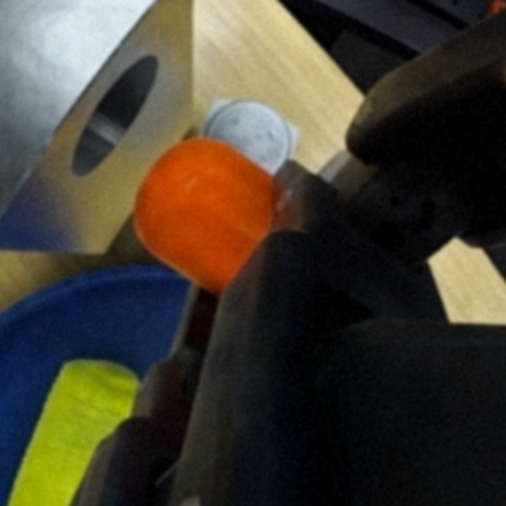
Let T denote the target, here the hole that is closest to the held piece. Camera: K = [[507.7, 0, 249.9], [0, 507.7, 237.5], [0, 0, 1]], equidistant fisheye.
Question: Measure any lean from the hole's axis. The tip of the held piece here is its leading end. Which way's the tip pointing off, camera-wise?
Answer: Toward the camera.
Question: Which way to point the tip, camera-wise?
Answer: Away from the camera.
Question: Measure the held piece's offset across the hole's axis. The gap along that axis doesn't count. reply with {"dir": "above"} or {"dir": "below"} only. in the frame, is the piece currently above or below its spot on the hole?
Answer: {"dir": "below"}
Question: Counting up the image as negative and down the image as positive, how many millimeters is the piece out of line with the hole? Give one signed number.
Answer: +7 mm
